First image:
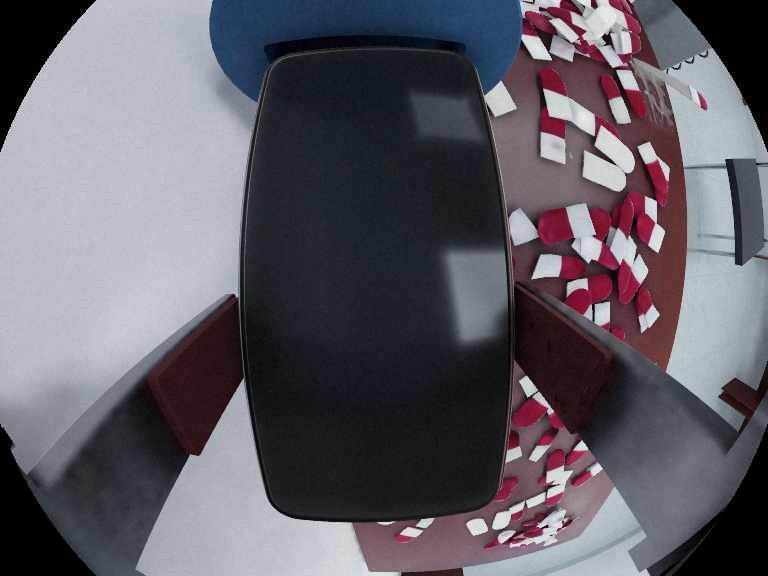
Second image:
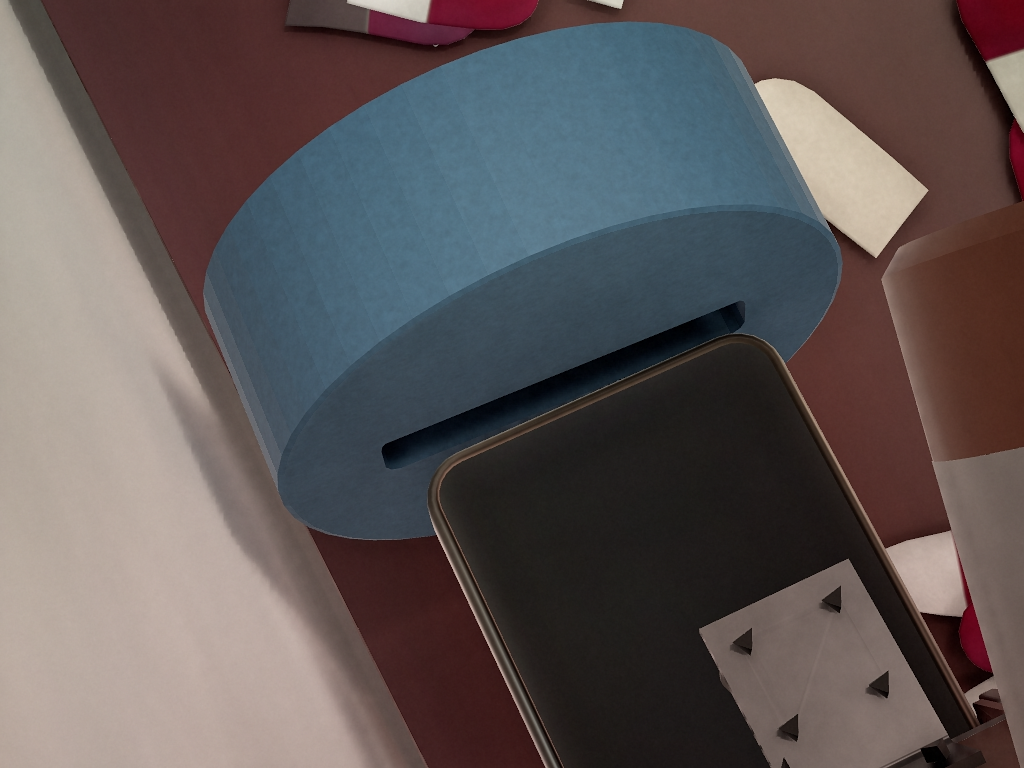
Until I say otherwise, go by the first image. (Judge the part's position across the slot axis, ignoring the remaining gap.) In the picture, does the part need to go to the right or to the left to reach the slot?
It needs to go to the left.

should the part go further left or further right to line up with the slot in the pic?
further left

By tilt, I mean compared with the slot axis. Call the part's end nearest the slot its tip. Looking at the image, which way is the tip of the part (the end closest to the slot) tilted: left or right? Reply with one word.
left

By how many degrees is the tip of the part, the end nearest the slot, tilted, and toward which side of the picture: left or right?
1.7° to the left
